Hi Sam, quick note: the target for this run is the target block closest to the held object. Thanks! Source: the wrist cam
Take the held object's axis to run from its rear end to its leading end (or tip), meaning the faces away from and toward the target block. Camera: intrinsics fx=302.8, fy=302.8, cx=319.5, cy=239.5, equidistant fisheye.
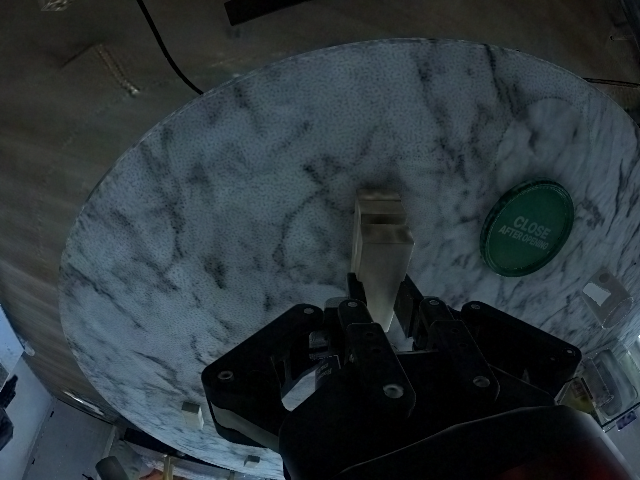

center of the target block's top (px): [377, 269]
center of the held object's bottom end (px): [374, 276]
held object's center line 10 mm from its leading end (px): [377, 289]
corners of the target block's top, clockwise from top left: [360, 213], [408, 213], [389, 312], [351, 313]
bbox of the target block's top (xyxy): [351, 213, 408, 313]
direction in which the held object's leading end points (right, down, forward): [0.01, -0.64, 0.77]
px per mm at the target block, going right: 1.7
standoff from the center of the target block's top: 5.2 mm
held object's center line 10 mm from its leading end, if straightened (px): [377, 288]
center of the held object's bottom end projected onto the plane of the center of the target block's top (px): [373, 270]

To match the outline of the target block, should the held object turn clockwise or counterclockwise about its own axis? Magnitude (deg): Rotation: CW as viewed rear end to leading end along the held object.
counterclockwise, 1 deg

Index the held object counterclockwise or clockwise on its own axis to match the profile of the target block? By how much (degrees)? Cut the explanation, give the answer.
counterclockwise, 1 deg

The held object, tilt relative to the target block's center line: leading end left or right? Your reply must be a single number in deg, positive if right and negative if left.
2

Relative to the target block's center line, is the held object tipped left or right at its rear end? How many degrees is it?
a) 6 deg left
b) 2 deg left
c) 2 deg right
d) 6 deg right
b

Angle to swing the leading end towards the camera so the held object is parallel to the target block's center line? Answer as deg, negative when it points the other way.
-5

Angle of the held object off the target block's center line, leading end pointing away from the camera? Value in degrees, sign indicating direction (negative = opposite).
-5
